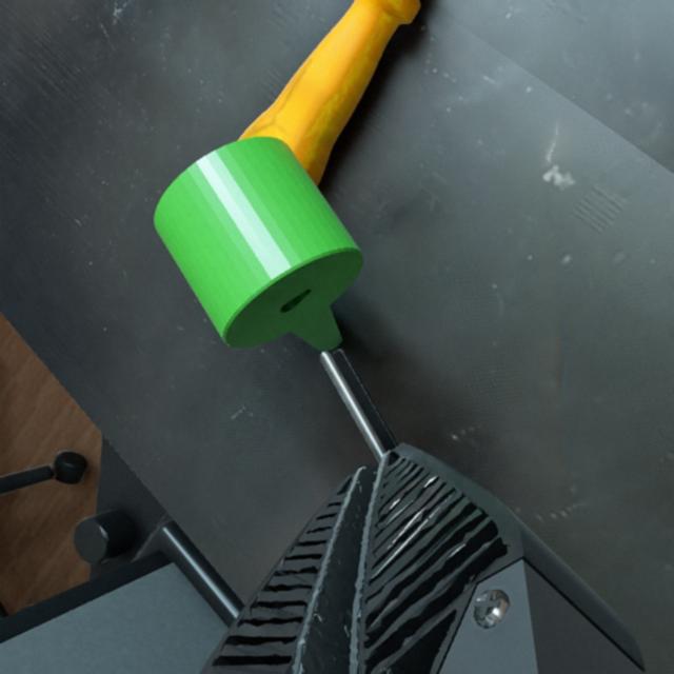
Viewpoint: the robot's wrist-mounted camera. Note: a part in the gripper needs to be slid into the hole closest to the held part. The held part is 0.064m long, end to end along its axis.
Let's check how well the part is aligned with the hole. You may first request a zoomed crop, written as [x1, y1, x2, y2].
[190, 240, 460, 510]
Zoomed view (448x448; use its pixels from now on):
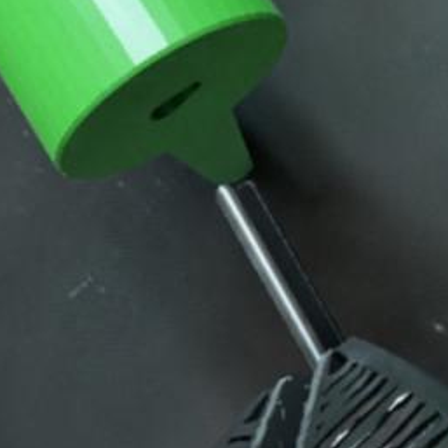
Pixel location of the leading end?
[230, 182]
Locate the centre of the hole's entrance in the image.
[176, 102]
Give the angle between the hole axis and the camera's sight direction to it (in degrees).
72
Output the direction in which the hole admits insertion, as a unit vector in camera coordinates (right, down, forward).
[-0.53, -0.81, 0.24]
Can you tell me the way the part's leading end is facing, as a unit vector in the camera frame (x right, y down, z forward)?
[-0.48, -0.84, 0.24]
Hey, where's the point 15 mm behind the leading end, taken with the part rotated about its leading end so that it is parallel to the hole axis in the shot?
[297, 285]
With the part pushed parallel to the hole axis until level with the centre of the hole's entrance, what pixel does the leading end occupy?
[165, 81]
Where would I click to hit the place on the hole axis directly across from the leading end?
[237, 197]
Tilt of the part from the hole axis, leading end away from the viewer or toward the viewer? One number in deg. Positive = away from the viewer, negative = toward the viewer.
0
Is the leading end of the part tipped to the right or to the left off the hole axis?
Right
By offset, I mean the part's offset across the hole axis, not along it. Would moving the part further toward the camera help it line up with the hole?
No
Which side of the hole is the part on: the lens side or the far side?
the lens side
